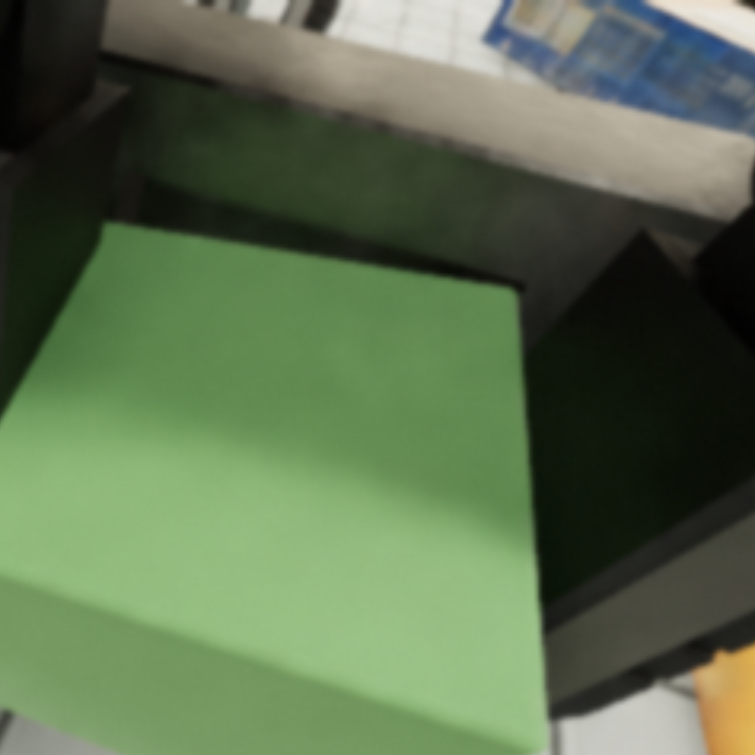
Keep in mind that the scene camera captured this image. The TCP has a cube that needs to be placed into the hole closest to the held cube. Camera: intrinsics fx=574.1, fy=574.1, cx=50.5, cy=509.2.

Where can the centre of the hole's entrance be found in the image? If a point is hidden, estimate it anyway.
[239, 385]

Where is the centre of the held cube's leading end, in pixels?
[237, 403]

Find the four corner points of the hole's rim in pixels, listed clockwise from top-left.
[123, 170], [531, 284], [315, 526], [71, 442]

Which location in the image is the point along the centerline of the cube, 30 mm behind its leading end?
[166, 653]

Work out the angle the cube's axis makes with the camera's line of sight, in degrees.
45 deg

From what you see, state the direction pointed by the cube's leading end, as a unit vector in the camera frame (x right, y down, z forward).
[0.36, -0.79, 0.50]

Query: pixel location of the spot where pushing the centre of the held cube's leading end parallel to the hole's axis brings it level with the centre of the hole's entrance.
[248, 359]

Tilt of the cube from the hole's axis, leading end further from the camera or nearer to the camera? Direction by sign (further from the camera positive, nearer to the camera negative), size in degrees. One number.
-4

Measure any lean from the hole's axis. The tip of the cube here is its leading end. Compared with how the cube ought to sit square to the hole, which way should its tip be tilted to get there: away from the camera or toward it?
Away from the camera

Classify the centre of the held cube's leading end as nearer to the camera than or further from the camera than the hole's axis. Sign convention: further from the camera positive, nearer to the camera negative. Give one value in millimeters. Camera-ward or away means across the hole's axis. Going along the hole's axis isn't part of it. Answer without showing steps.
-3.9

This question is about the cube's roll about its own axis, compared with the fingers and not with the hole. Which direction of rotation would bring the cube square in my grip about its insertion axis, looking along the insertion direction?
Clockwise

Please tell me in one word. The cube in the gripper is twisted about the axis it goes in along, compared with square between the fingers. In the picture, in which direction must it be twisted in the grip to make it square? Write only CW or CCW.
CW

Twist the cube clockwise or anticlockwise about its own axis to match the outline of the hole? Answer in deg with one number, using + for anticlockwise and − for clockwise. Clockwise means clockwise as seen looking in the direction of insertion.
-7

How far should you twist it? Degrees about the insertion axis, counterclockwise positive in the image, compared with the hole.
-7

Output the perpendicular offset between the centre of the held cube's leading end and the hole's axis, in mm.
3.9 mm
